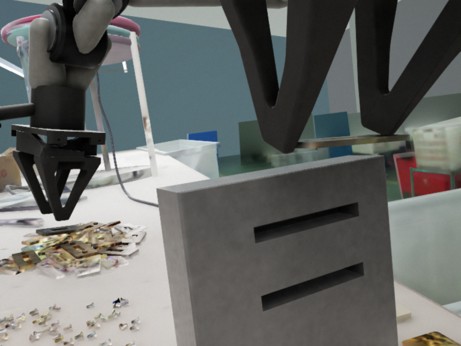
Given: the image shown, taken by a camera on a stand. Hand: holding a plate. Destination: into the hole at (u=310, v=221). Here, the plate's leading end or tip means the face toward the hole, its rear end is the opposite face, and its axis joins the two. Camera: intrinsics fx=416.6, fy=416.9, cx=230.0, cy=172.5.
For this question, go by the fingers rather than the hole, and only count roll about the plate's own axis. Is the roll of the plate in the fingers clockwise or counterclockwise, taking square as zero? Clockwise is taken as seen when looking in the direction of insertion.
clockwise
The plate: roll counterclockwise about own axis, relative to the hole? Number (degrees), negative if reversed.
-3.0
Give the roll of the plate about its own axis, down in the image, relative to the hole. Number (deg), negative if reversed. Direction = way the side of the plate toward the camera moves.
-3.0
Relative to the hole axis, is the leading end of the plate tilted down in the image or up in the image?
up
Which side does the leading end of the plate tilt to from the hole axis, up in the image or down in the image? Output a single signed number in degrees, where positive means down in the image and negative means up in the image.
-2.0
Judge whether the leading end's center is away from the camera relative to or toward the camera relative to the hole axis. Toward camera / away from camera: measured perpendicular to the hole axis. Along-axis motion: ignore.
away
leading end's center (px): (323, 140)
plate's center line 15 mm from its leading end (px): (353, 140)
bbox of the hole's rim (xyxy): [253, 202, 359, 243]
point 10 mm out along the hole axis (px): (328, 225)
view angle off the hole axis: 39.7 degrees
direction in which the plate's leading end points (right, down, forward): [-0.49, -0.07, 0.87]
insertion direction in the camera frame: [-0.47, -0.04, 0.88]
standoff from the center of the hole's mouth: 3 mm
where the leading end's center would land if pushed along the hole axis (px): (319, 140)
